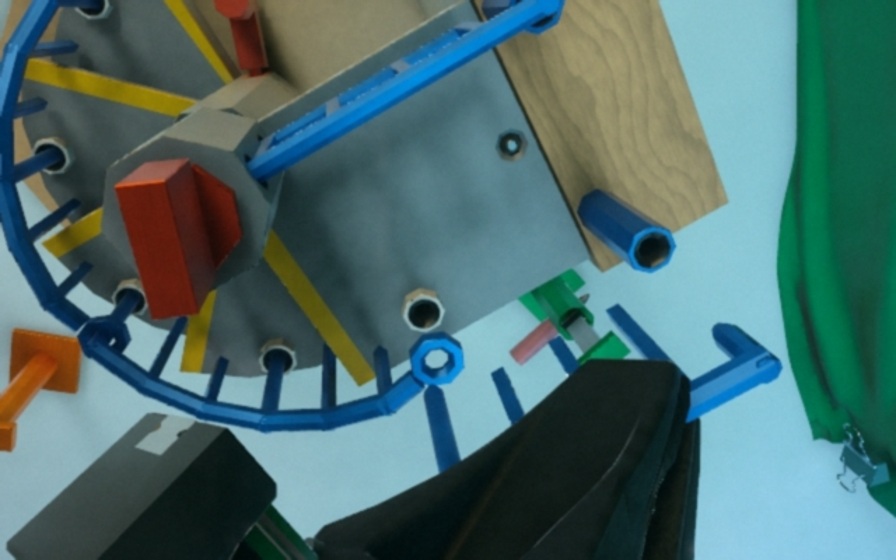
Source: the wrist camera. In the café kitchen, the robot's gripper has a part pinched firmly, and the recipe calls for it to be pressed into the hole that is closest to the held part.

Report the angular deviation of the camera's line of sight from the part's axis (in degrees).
32.6°

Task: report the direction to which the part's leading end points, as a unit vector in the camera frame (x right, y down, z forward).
[-0.15, -0.38, 0.91]

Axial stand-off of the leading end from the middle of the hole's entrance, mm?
7.1 mm

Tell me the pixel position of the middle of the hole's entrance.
(437, 362)

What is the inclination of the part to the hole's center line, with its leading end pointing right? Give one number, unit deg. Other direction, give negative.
0.7

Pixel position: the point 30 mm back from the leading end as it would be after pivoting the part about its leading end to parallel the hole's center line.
(447, 450)

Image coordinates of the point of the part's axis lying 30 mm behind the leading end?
(446, 450)

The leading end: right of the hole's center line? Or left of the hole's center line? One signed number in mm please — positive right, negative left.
-3.7

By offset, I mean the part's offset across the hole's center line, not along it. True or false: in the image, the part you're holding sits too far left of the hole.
True

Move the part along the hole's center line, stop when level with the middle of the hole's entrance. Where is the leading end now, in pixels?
(428, 375)

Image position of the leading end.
(431, 387)

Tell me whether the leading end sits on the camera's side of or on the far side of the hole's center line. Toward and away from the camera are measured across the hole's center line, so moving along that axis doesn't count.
Far side

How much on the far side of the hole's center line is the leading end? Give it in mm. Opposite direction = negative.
3.5
